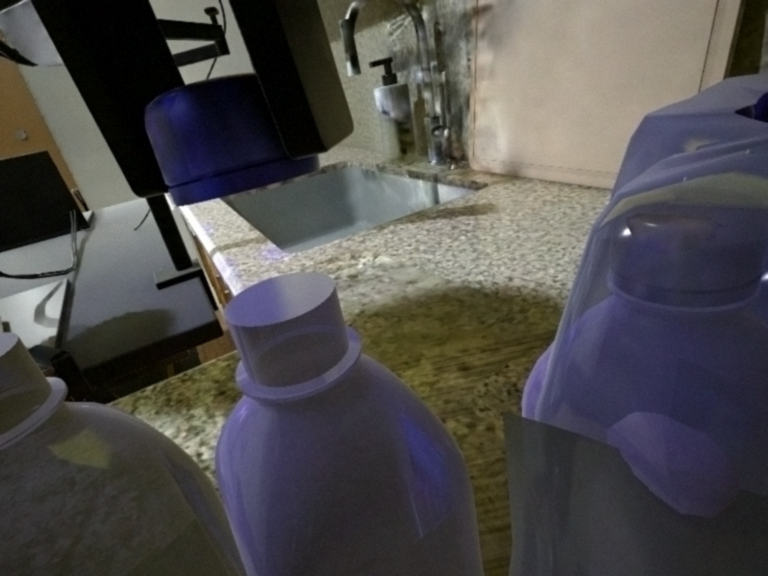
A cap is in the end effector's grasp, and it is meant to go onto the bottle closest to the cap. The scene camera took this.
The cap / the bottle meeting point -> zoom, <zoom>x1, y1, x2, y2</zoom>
<zoom>80, 0, 440, 360</zoom>
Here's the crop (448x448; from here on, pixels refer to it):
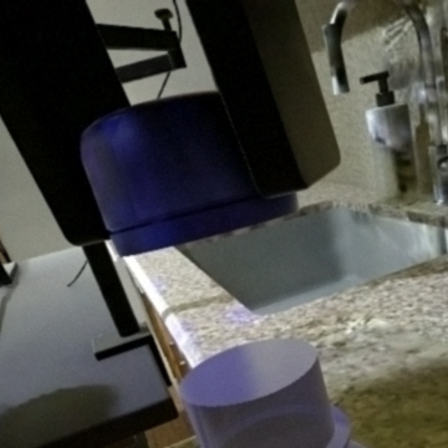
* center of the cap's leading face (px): (212, 232)
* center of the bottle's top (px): (248, 368)
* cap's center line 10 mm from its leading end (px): (192, 171)
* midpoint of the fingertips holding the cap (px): (210, 208)
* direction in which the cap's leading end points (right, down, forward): [0.23, 0.92, 0.32]
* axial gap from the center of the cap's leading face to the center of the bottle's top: 25.1 mm
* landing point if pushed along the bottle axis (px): (253, 361)
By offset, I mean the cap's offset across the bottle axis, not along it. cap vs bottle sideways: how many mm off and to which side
1.3 mm, right
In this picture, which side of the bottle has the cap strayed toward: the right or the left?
It has strayed toward the right.
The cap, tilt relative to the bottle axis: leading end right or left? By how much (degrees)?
right, 1°
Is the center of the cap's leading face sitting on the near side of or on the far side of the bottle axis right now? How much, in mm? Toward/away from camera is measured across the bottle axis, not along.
far side, 2.0 mm
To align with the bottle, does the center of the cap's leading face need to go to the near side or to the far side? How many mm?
near side, 2.0 mm
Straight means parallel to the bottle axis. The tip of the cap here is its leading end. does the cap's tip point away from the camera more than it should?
no
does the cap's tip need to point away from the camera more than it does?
yes
